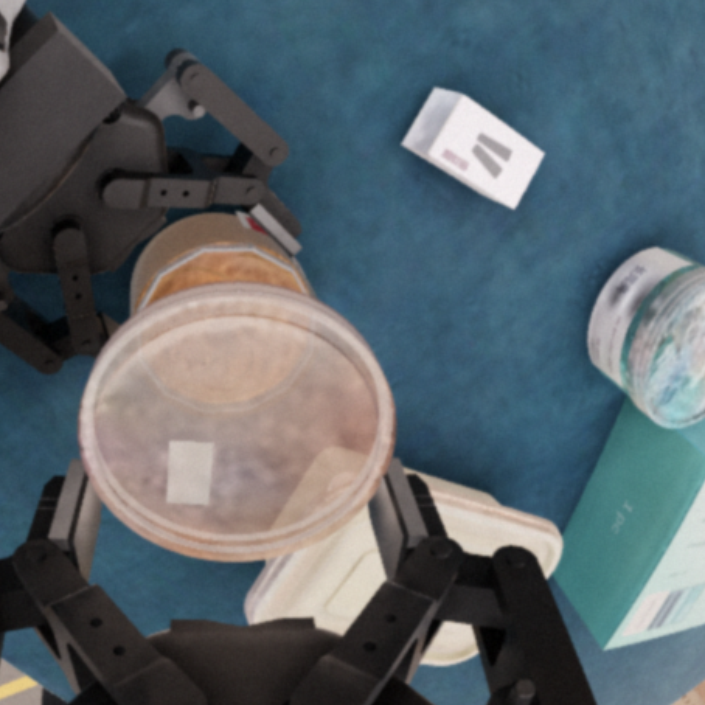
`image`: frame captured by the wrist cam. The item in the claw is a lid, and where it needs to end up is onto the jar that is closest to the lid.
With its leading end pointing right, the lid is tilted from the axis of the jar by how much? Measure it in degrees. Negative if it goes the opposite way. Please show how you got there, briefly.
Leading end at (236, 424)
10 mm back along its center line: (237, 444)
If it were straight, that would be at (241, 444)
The difference has a component of 3.9 px left
At about 3.72 px/mm, that's 3.9 / 3.72 = 1.0 mm
Its rear end leans asin(1.0 / 10) = 6° that way, so its leading end points right
Final answer: 6
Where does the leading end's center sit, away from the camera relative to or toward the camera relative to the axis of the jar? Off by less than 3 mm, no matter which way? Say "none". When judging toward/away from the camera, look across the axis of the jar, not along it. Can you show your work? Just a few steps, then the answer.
Leading end at (236, 424), jar at (227, 334)
Gap along the axis ≈ 98.5 mm
Pushed straight on, it lands at (206, 298)
Its miss has a component of 40.3 px toward the camera
Scale that way ≈ 2.17 px/mm
Offset = 40.3 / 2.17 = 18.6 mm
Final answer: toward
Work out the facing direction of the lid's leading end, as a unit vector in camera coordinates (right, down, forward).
[-0.06, -0.35, 0.93]
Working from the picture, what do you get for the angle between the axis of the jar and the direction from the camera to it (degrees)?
25°
